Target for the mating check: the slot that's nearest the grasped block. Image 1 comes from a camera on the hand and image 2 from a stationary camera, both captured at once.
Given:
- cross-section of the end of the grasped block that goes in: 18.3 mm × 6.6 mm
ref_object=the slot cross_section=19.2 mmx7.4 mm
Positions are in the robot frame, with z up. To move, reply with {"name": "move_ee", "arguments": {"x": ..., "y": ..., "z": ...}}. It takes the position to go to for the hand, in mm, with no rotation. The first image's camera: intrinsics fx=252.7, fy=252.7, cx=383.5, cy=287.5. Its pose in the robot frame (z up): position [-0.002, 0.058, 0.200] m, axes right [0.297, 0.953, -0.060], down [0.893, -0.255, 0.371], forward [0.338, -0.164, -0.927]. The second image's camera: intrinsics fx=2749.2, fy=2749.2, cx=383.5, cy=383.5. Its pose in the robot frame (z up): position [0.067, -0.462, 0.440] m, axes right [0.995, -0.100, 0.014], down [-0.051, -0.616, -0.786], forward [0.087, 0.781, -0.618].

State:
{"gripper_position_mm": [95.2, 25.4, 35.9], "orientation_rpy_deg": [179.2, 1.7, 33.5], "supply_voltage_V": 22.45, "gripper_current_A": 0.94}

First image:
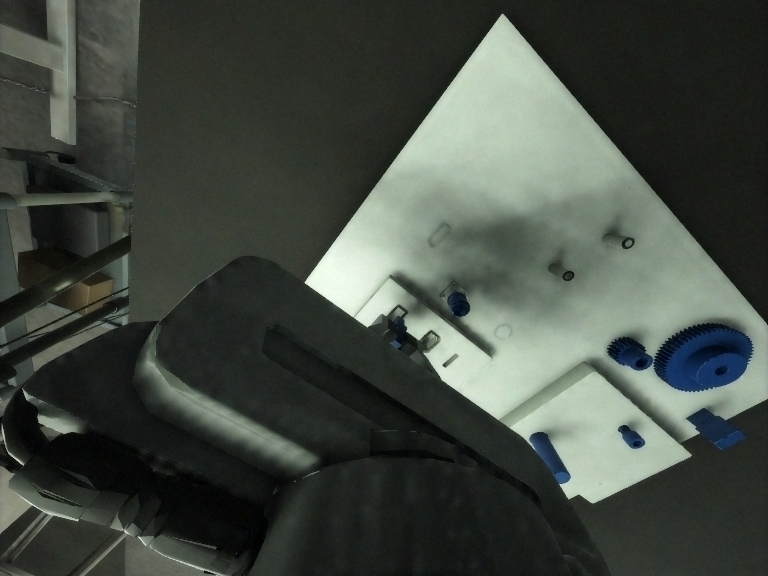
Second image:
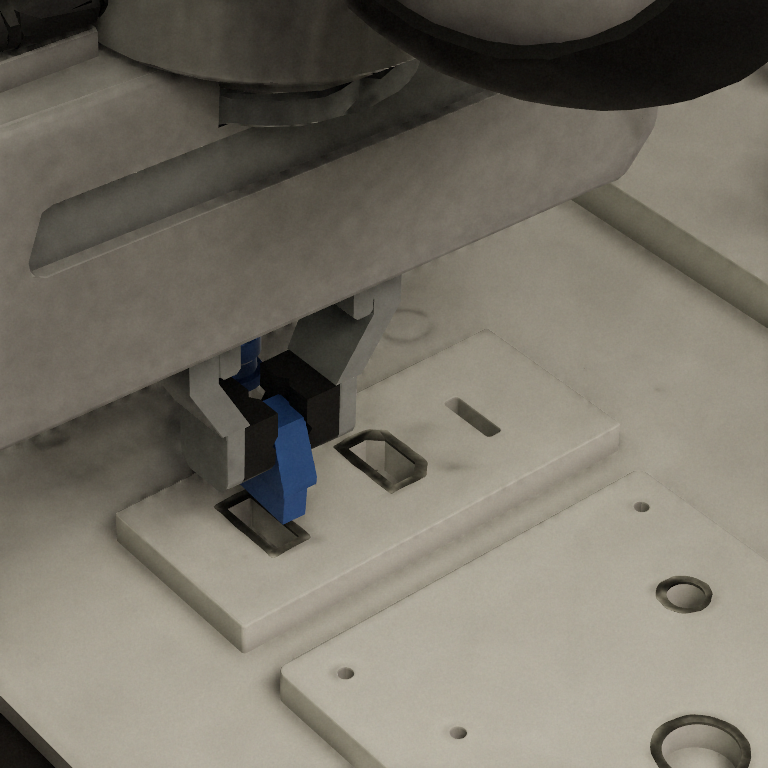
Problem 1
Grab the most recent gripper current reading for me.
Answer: 0.94 A
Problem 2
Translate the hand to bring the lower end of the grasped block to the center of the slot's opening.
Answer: {"name": "move_ee", "arguments": {"x": 93.2, "y": 26.3, "z": 27.7}}
